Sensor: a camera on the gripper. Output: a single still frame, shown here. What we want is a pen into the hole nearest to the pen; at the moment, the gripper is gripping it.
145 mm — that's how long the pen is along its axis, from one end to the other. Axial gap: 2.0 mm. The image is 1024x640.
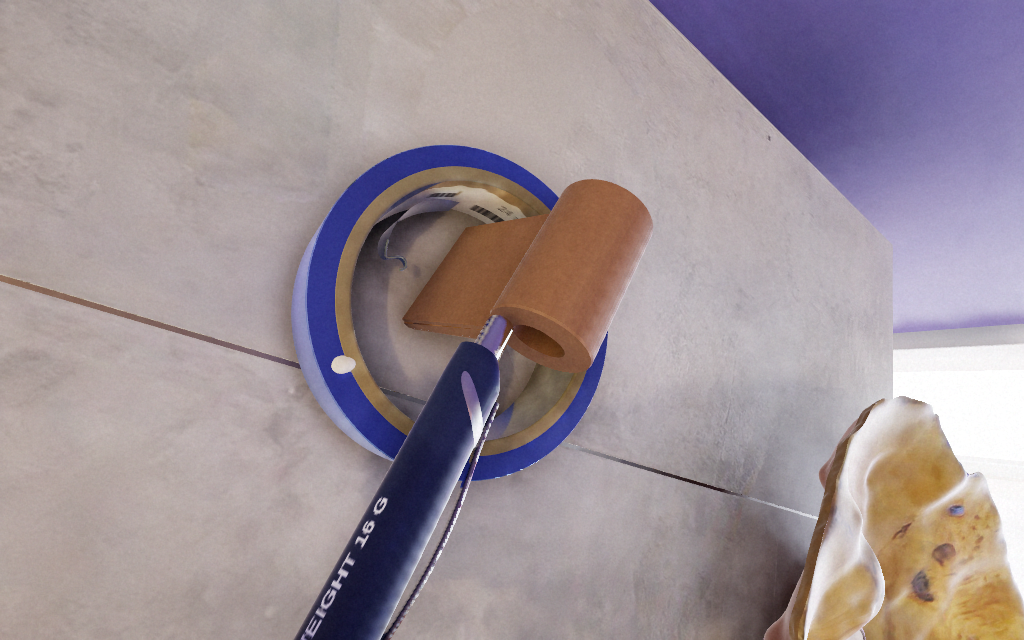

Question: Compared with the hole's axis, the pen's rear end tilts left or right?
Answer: right

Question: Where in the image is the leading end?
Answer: (502, 320)

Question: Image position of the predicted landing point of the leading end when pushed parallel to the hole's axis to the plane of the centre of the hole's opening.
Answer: (506, 313)

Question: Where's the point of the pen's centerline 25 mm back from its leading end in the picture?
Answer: (450, 420)

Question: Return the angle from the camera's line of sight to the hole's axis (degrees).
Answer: 67

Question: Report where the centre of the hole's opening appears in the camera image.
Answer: (538, 341)

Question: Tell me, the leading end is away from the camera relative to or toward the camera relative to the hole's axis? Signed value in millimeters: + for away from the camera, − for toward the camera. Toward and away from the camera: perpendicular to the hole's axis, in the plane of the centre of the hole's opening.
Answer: -5

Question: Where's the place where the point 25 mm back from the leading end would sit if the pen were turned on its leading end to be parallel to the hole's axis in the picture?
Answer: (444, 421)

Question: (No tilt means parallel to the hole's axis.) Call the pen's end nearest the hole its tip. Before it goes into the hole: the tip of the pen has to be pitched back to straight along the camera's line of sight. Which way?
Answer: Toward the lens

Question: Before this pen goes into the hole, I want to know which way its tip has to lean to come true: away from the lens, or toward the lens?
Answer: Toward the lens

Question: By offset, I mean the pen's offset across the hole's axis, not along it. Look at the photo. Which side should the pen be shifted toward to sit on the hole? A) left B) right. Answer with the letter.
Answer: B

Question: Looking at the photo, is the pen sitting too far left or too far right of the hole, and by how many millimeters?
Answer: Too far left, 9 mm
